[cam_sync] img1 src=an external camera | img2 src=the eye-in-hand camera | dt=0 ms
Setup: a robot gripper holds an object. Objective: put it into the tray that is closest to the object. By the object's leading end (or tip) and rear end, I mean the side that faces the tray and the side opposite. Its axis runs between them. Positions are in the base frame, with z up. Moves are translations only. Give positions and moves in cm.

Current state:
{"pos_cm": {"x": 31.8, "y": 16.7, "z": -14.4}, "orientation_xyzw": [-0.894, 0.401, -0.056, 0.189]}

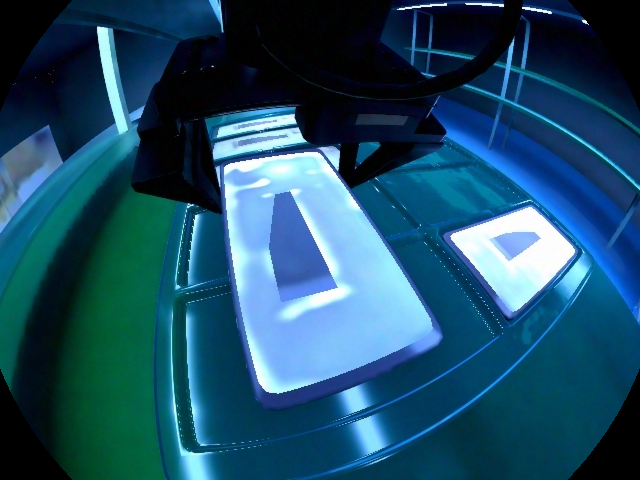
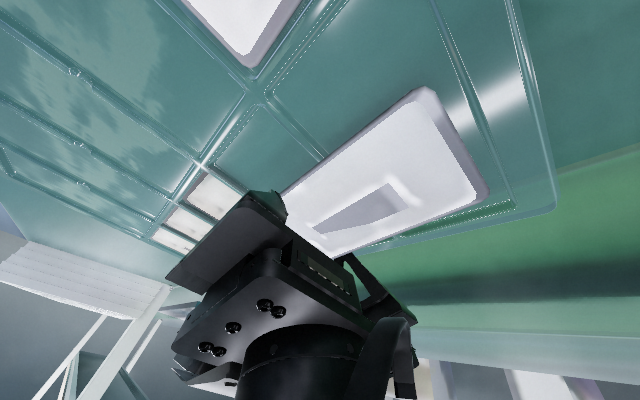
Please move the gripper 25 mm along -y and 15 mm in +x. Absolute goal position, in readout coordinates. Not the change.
{"x": 33.3, "y": 14.2, "z": -14.4}
